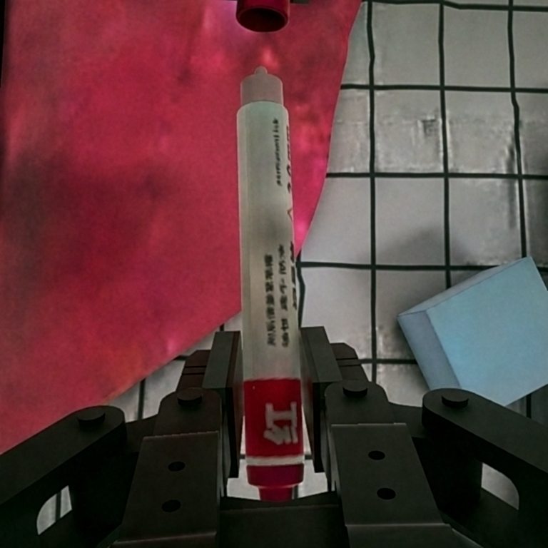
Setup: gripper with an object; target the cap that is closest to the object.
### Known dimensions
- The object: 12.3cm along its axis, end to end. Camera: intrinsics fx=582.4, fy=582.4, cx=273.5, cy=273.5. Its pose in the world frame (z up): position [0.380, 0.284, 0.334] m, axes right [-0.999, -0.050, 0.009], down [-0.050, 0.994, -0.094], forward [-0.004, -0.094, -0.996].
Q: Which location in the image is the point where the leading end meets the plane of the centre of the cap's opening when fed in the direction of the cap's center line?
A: [263, 16]
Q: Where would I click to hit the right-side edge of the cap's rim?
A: [284, 21]
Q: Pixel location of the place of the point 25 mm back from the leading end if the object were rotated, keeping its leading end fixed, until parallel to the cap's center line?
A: [256, 148]
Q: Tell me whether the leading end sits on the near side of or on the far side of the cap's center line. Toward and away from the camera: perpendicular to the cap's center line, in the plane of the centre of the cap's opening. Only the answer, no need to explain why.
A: Near side
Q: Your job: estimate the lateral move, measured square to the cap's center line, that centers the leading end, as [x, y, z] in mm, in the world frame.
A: [0.4, 0.0, -2.3]
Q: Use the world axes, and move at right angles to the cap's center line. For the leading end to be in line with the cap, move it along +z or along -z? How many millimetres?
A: 2.3 mm -z
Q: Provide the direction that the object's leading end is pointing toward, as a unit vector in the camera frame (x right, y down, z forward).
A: [-0.04, -0.97, 0.23]
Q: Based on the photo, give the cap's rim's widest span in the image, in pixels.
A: 45
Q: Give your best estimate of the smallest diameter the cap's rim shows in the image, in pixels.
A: 24
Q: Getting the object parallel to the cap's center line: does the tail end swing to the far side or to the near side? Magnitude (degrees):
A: 8° to the far side
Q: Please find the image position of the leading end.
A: [260, 67]
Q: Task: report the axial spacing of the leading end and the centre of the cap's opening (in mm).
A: 16.0
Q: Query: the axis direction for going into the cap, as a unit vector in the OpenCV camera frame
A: [0.05, -0.99, 0.09]
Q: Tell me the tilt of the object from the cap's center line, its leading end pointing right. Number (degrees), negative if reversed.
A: -5
